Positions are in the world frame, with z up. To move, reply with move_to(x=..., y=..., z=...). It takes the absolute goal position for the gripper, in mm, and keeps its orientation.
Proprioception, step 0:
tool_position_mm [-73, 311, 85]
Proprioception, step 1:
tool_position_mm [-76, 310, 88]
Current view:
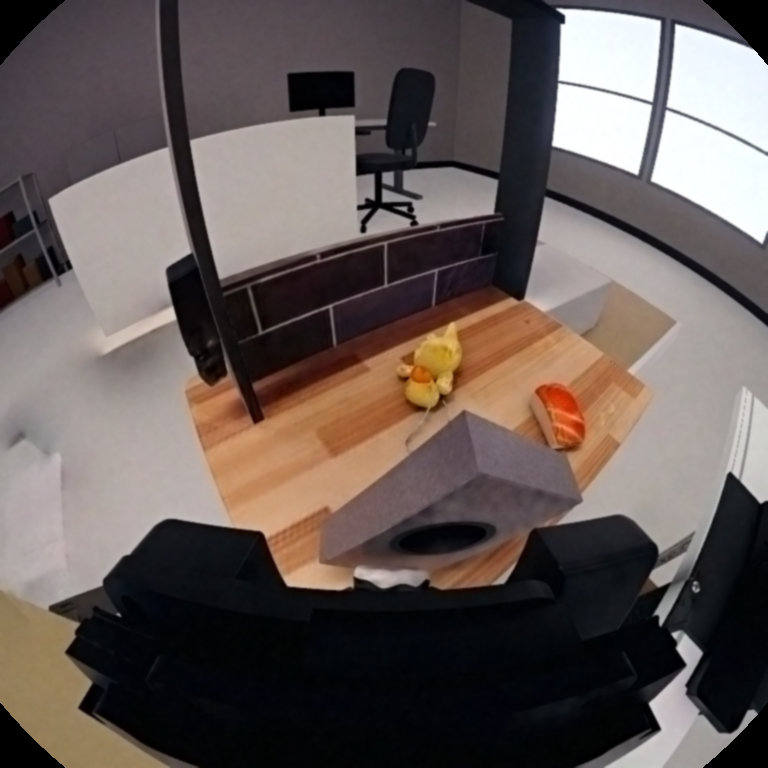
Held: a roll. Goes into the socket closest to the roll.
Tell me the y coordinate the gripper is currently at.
310
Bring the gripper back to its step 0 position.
move_to(x=-73, y=311, z=85)
